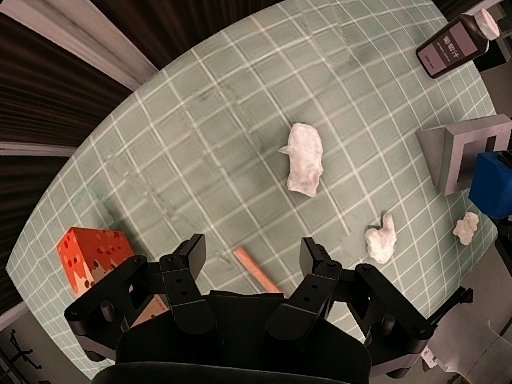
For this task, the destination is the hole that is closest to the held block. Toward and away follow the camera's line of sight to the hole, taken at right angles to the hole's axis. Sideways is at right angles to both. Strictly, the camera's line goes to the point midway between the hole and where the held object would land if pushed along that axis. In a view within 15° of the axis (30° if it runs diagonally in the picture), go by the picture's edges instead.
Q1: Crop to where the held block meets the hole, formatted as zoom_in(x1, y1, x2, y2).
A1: zoom_in(392, 130, 512, 250)
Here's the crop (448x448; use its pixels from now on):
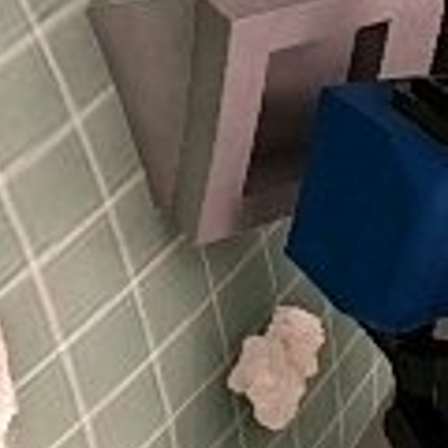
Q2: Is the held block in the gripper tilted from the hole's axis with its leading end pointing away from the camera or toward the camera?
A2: Away
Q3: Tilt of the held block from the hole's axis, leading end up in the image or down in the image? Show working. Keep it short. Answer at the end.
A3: Leading end at (357, 164)
30 mm back along its center line: (409, 207)
If it were straight, that would be at (402, 224)
The difference has a component of 15.9 px up in the image
At about 2.77 px/mm, that's 15.9 / 2.77 = 5.7 mm
Its tail end leans asin(5.7 / 30) = 11° that way, so its leading end points down in the image
Answer: Down
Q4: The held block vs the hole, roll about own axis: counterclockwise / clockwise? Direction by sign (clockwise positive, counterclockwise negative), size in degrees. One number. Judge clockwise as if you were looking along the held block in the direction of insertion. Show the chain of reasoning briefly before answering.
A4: Across its leading end, its midline runs from (336, 242) to (375, 80)
Matched to the hole, that would run from (345, 239) to (366, 82)
So it's rolled about 10° clockwise
Answer: 10
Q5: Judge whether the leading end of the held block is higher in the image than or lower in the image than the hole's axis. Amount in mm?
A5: Lower, 1.6 mm
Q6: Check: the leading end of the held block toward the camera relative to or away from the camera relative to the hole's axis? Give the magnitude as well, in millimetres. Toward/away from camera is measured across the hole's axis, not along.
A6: Unclear from this view: probably between 7.0 mm toward and 4.0 mm away. I'd look again from closer, or from another side.
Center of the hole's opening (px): (318, 111)
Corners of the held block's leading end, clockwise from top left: (320, 86), (422, 74), (384, 230), (283, 255)
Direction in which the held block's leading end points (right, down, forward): [0.13, -0.51, 0.85]
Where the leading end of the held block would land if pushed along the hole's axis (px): (313, 111)
